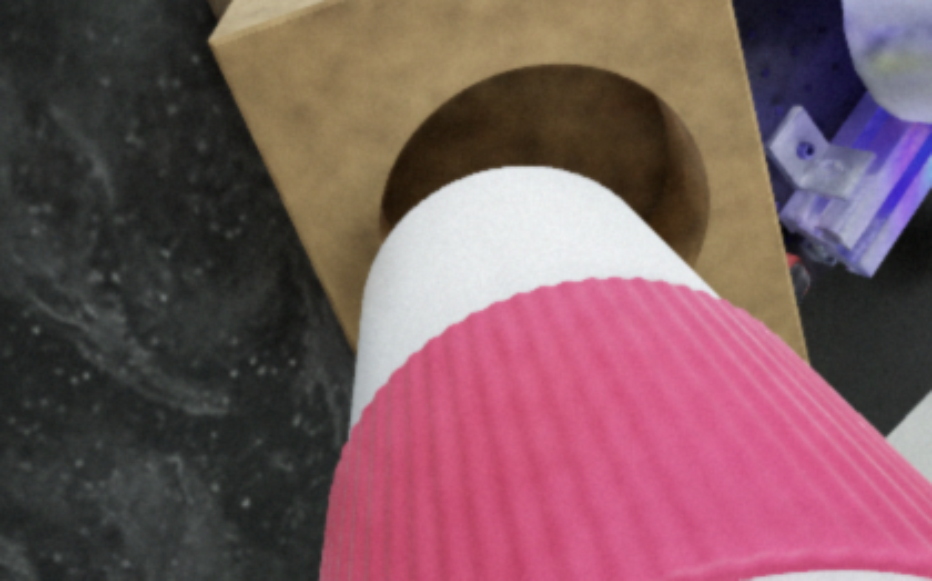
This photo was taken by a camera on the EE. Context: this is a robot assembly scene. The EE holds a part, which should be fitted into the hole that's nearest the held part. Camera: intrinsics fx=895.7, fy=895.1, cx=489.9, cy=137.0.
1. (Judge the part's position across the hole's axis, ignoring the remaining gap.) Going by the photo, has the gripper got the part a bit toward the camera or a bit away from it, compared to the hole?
A bit away from the camera, 15.0 mm.

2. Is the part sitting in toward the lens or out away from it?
out

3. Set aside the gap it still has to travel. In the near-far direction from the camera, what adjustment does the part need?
Move it nearer the camera.

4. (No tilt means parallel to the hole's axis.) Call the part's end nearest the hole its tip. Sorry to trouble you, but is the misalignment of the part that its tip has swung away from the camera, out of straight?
Yes

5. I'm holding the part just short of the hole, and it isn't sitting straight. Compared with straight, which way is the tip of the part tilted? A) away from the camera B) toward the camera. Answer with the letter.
A

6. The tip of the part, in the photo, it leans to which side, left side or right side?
left

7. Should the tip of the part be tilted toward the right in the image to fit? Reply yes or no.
yes

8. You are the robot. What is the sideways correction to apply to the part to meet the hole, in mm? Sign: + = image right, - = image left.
+12.7 mm
